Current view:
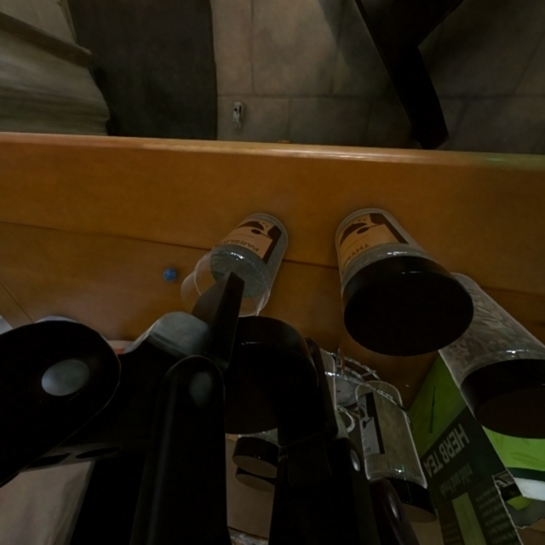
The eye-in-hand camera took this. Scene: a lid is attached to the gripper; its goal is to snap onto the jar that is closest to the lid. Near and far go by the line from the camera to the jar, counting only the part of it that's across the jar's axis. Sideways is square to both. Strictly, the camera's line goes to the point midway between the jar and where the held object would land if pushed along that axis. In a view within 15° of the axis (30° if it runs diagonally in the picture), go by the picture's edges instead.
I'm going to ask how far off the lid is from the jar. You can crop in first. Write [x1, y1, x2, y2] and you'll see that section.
[140, 170, 430, 460]
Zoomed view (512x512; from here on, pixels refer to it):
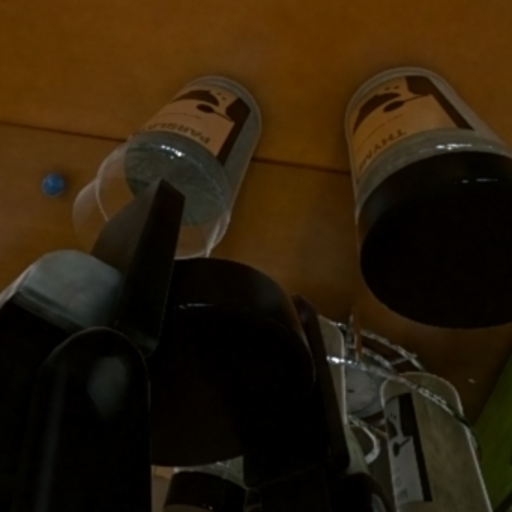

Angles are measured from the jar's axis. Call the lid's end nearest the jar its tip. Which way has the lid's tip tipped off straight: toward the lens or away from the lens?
Away from the lens, by 14°.

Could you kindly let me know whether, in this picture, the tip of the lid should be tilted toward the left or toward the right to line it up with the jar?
The tip should be tilted toward the right.

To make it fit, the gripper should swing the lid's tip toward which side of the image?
Right
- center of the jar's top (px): (158, 208)
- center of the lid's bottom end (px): (196, 341)
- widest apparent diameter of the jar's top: 141 px
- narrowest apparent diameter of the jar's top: 104 px
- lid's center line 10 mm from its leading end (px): (197, 385)
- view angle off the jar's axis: 43°
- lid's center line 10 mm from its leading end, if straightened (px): (181, 388)
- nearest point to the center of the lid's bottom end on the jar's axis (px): (90, 310)
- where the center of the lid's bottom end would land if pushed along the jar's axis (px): (234, 228)
